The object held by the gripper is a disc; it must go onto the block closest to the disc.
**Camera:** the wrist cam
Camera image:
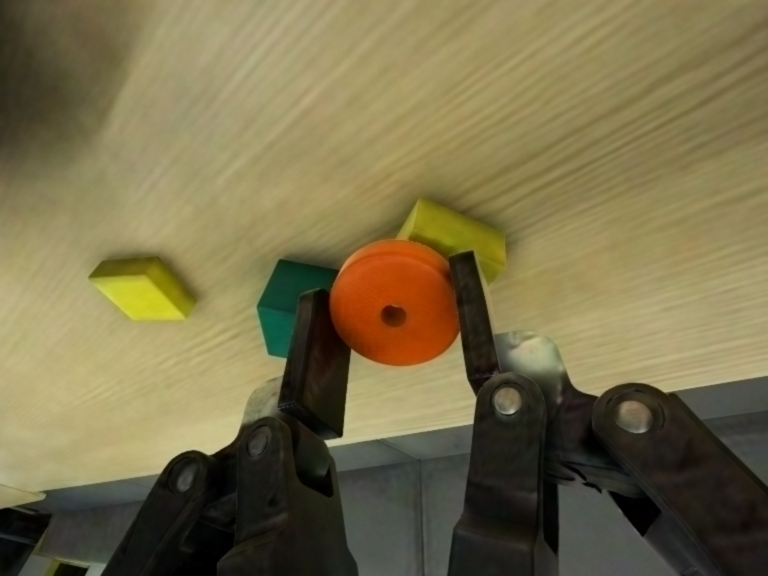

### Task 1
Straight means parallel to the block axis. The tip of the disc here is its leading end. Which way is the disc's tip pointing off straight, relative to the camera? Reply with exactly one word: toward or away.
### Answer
away

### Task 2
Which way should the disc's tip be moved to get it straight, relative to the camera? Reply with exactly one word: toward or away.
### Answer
toward

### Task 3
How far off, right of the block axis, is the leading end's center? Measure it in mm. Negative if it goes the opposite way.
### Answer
-11

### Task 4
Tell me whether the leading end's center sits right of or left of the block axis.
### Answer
Left

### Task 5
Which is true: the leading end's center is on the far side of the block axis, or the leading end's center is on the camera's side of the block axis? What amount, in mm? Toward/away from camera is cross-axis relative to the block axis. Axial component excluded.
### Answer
Camera's side, 5 mm

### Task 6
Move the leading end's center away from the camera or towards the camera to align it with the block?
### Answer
Away
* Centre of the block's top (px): [437, 281]
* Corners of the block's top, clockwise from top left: [414, 229], [507, 269], [455, 322], [375, 291]
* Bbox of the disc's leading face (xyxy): [337, 237, 462, 346]
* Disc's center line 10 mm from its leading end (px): [394, 315]
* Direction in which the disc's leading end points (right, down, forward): [0.14, -0.50, 0.86]
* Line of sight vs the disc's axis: 32°
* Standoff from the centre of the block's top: 12 mm
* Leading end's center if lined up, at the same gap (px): [433, 311]
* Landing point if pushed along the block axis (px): [404, 265]
